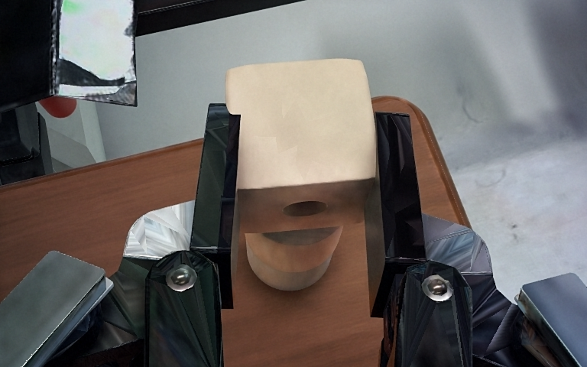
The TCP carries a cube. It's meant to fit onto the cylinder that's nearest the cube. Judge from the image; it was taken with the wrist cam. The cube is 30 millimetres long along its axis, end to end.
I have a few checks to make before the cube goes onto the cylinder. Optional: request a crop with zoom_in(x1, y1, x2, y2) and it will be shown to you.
zoom_in(210, 80, 400, 270)
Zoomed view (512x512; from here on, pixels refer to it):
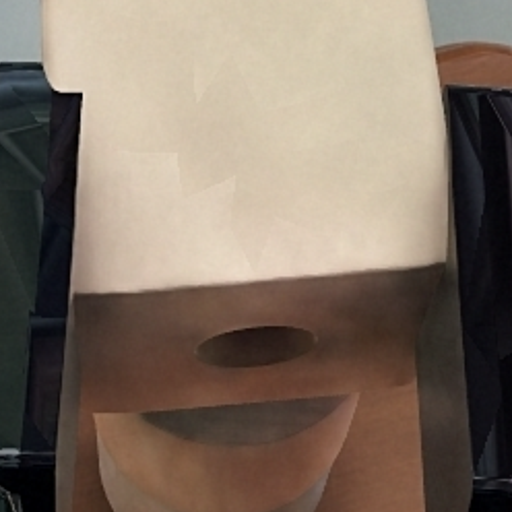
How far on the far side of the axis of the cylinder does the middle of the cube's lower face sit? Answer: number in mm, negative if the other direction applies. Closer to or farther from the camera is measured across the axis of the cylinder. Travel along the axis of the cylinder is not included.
-0.3
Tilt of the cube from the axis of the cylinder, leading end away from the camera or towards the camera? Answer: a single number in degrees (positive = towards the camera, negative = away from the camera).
-1
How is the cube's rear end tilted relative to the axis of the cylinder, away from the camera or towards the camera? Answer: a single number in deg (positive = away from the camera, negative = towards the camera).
-1
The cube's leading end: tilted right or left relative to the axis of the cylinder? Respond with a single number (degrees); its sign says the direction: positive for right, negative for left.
0
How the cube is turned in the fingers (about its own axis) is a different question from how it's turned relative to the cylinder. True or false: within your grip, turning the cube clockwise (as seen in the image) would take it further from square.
False
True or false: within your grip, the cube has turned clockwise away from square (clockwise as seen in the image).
False
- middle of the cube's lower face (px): (233, 257)
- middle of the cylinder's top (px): (231, 298)
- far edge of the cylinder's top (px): (242, 160)
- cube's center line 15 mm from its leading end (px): (239, 189)
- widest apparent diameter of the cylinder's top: 304 px
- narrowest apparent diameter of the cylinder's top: 282 px
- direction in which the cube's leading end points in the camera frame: [-0.03, 0.36, 0.93]
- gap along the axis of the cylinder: 10.7 mm
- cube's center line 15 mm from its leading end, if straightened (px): (238, 186)
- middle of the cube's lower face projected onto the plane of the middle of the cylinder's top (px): (229, 300)
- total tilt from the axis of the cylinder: 1°
